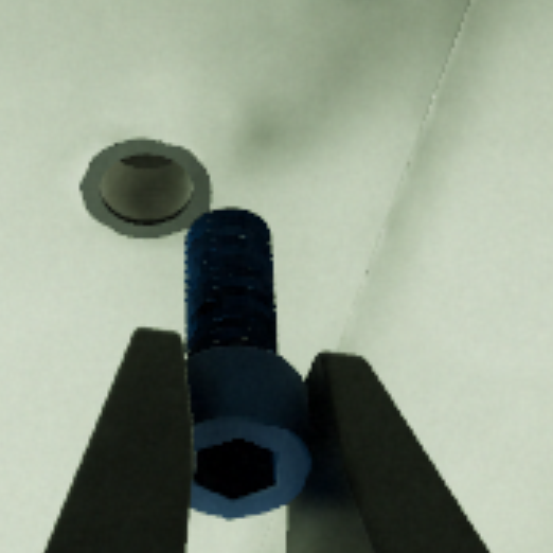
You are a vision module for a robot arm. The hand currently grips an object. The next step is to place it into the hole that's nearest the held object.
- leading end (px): [228, 235]
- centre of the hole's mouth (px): [146, 190]
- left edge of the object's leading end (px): [184, 236]
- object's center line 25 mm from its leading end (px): [235, 441]
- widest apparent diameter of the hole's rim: 93 px
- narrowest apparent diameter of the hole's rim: 71 px
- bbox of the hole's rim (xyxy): [100, 154, 192, 225]
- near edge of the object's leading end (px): [228, 202]
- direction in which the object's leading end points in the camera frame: [-0.04, -0.57, 0.82]
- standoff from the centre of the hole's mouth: 8.1 mm
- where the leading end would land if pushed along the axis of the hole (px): [226, 180]
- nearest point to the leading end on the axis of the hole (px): [145, 246]

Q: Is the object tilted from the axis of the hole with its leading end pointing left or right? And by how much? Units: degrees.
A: 0°

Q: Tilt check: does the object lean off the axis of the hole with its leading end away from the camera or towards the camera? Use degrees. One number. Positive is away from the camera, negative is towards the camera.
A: -1

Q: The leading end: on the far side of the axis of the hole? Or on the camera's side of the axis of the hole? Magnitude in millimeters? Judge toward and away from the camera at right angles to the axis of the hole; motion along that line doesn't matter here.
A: camera's side, 1.1 mm

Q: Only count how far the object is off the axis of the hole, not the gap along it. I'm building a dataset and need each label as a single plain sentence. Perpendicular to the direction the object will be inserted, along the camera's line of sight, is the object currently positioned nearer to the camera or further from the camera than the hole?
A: It is positioned nearer to the camera.
